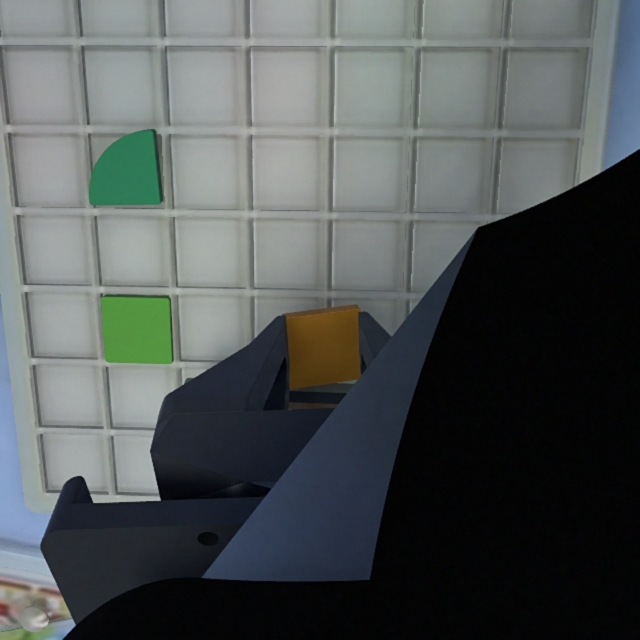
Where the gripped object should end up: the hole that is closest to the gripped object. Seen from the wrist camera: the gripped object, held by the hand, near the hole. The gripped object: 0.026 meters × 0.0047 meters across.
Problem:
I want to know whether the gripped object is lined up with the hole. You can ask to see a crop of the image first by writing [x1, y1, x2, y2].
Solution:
[260, 290, 410, 440]
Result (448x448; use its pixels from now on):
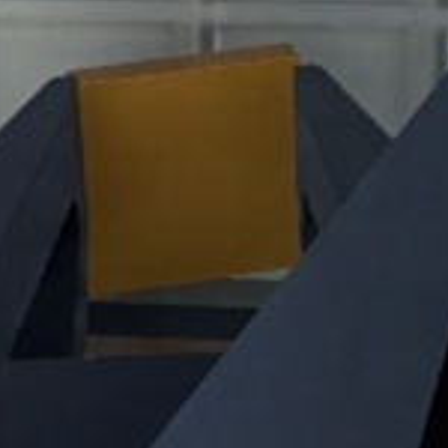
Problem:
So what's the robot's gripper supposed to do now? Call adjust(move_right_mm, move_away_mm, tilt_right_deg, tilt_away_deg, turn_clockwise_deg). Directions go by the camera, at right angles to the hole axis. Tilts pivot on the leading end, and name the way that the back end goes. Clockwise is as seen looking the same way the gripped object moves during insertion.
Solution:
adjust(-0.5, -6.9, 4, -3, 14)
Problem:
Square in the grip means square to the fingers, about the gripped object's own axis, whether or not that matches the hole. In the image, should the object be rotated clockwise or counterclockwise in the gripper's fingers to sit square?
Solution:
clockwise
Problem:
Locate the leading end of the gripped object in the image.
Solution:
[196, 272]
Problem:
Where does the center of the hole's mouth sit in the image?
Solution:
[192, 322]
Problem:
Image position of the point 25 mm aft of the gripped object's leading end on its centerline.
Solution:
[182, 71]
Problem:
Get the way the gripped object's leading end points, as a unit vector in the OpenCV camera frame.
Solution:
[0.07, 0.91, 0.41]
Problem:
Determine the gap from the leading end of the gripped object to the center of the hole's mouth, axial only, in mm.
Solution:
2.1 mm
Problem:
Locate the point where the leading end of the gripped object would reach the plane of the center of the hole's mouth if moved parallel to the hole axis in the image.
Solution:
[196, 287]
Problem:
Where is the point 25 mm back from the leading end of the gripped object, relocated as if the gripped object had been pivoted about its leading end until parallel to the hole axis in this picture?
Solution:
[198, 77]
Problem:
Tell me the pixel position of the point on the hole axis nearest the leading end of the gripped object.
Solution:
[192, 306]
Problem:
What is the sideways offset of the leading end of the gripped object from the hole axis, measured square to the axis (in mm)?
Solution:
6.9 mm
